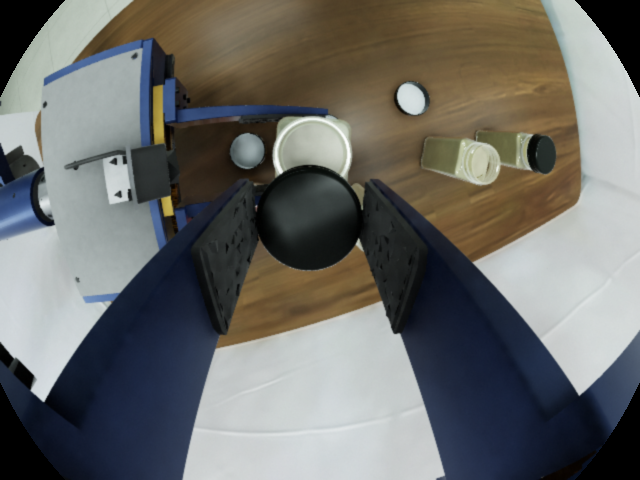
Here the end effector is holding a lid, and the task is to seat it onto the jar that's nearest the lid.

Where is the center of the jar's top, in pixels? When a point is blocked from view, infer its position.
(312, 155)

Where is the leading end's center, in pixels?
(309, 215)

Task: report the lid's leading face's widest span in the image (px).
99

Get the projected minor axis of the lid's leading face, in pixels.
96

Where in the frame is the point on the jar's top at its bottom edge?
(312, 193)

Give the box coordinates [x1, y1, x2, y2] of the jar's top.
[273, 117, 351, 193]

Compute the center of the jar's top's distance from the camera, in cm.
11.2 cm

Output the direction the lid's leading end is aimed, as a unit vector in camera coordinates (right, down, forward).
[-0.03, -0.30, 0.95]

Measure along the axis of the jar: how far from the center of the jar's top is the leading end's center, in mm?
Can't tell exactly when looking along the axis: probably 6 to 18 mm. A look from the side would help.

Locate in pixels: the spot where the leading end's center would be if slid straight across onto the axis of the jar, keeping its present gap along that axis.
(312, 157)

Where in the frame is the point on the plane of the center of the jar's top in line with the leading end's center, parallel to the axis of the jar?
(310, 205)

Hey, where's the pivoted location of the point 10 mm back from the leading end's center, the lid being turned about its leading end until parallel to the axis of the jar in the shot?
(309, 222)

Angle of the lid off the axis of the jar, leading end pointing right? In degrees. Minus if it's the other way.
0

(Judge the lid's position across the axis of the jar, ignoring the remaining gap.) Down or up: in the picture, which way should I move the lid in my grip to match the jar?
up

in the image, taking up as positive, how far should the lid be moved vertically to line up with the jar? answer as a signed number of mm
+23.7 mm

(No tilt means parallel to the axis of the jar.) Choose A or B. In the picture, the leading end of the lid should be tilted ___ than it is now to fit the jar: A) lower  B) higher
B

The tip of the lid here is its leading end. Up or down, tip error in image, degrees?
Down 5°
